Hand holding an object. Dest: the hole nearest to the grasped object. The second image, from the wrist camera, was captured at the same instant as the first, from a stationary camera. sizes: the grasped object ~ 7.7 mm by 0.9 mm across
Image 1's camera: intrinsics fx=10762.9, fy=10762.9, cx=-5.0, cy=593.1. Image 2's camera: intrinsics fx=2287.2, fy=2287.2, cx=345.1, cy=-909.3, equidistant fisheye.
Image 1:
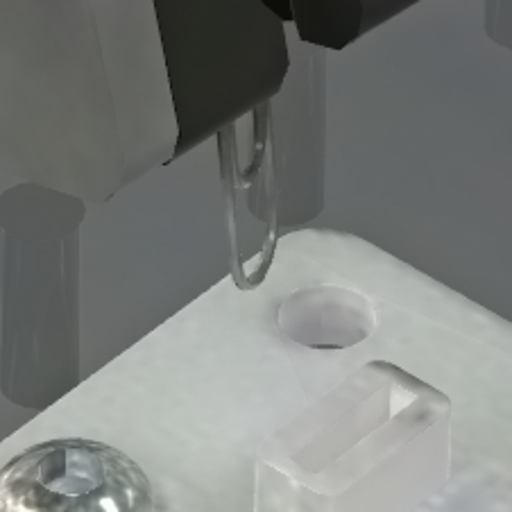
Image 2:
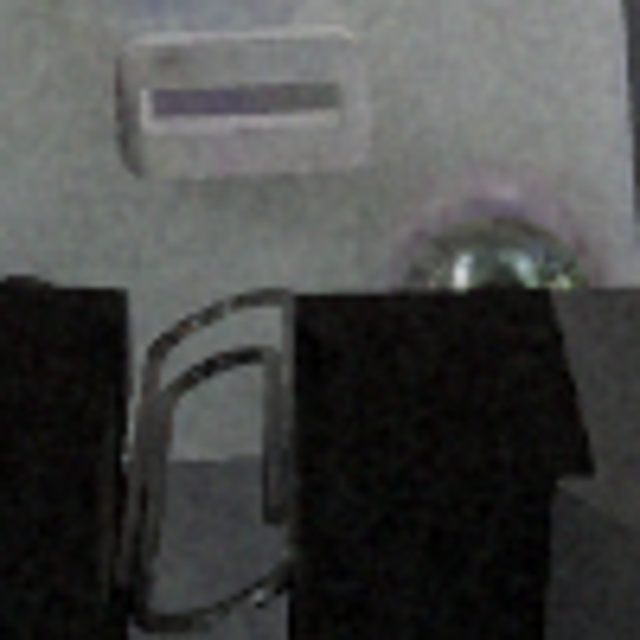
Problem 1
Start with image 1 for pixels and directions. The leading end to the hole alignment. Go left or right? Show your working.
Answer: Leading end at (259, 281), hole at (353, 425)
Gap along the axis ≈ 5.9 mm
Pushed straight in, it lands at (257, 352)
Its miss has a component of 97.8 px left
Scale that way ≈ 15.99 px/mm
Offset = 97.8 / 15.99 = 6.1 mm
Answer: Right
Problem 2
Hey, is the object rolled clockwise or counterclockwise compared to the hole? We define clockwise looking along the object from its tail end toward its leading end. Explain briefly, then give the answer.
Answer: Across its leading end, its midline runs from (252, 280) to (265, 282)
Matched to the hole, that would run from (254, 278) to (264, 283)
So it's rolled about 21° counterclockwise
Answer: Counterclockwise
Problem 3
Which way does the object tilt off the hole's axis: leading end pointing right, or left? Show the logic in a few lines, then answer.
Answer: Leading end at (259, 281)
10 mm back along its center line: (247, 149)
If it were straight, that would be at (261, 158)
The difference has a component of 14.9 px left
At about 16.17 px/mm, that's 14.9 / 16.17 = 0.9 mm
Its tail end leans asin(0.9 / 10) = 5° that way, so its leading end points right
Answer: Right
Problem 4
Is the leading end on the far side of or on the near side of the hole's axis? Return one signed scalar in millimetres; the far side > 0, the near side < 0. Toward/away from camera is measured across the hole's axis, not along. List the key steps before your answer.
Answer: Leading end at (259, 281), hole at (353, 425)
Gap along the axis ≈ 5.9 mm
Pushed straight in, it lands at (257, 352)
Its miss has a component of 71.1 px to the far side
Scale that way ≈ 10.56 px/mm
Offset = 71.1 / 10.56 = 6.7 mm
Answer: +6.7
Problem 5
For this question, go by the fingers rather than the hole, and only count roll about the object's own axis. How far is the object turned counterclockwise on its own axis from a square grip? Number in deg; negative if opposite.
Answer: +25
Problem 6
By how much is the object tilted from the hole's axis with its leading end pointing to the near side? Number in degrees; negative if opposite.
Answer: +5
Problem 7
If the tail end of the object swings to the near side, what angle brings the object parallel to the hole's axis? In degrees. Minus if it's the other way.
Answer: +5
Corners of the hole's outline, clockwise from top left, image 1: (289, 456), (390, 379), (418, 395), (316, 472)
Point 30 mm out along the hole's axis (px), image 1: (364, 54)
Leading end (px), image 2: (224, 305)
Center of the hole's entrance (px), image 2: (242, 108)
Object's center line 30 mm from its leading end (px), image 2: (207, 569)
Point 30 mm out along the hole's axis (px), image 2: (232, 198)
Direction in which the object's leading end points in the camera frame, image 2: [-0.03, 0.20, 0.98]
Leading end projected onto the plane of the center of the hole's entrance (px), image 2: (227, 282)
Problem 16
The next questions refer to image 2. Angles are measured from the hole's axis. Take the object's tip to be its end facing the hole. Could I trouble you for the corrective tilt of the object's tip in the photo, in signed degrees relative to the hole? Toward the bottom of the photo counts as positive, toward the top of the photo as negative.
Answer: +7°
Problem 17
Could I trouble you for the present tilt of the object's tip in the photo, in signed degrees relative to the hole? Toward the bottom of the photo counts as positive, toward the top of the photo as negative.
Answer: -7°
